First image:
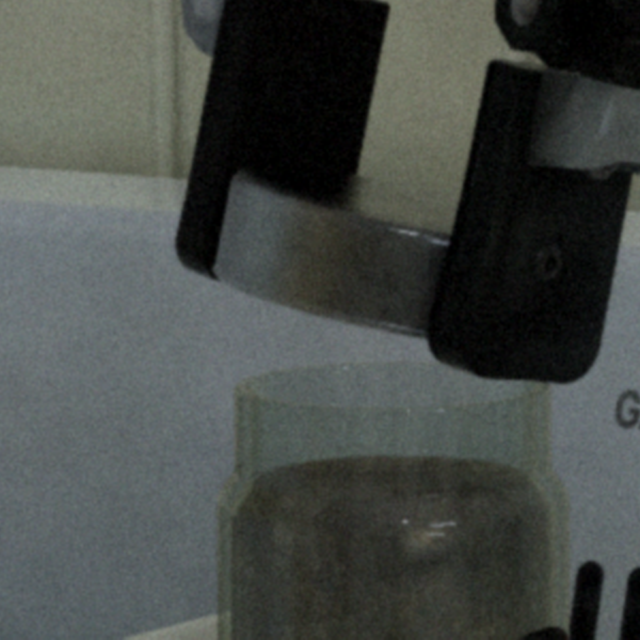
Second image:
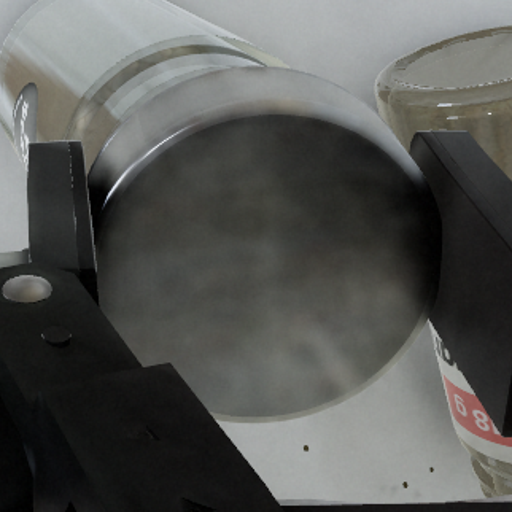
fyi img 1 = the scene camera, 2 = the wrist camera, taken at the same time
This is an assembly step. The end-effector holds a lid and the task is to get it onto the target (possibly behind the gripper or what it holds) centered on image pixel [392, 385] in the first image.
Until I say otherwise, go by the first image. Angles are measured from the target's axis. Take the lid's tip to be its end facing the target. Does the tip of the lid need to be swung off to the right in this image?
Yes.
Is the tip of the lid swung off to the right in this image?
No.
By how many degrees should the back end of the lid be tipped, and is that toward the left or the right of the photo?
11°, toward the left.
